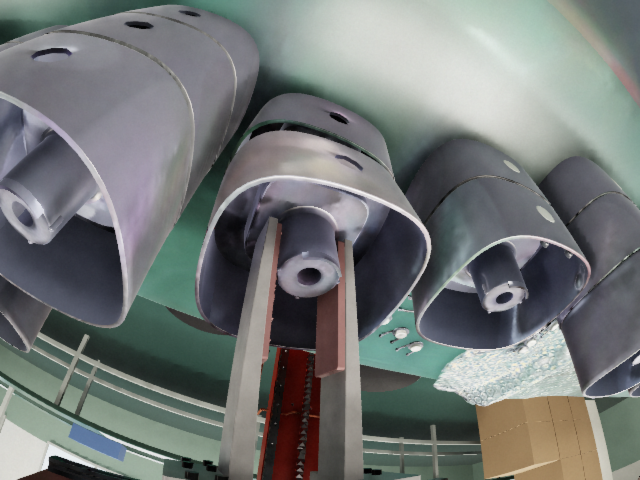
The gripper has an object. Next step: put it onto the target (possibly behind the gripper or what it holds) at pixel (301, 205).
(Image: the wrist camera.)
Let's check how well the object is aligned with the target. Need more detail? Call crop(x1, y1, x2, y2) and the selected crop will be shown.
crop(140, 50, 450, 360)
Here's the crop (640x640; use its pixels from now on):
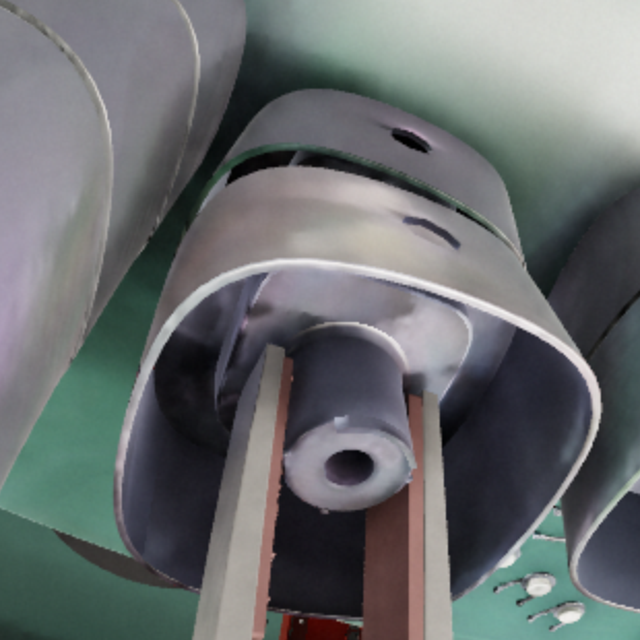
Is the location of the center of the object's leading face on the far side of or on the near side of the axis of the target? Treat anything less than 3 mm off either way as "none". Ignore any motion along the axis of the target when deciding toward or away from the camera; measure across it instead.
none
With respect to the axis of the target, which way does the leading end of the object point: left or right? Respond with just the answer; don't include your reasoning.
Left
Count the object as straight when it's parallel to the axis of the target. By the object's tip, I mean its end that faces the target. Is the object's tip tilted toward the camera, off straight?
No.
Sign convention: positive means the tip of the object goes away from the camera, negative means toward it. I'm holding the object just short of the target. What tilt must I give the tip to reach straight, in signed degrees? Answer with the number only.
-6.3
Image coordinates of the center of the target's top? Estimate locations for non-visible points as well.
[333, 321]
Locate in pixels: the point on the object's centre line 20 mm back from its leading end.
[341, 406]
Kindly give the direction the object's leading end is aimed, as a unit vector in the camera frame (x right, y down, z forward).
[-0.11, -0.61, 0.78]
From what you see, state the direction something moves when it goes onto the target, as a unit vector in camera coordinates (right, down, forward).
[0.07, -0.67, 0.74]
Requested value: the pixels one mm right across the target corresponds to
4.2
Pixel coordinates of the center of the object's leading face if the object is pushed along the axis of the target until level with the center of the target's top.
[339, 324]
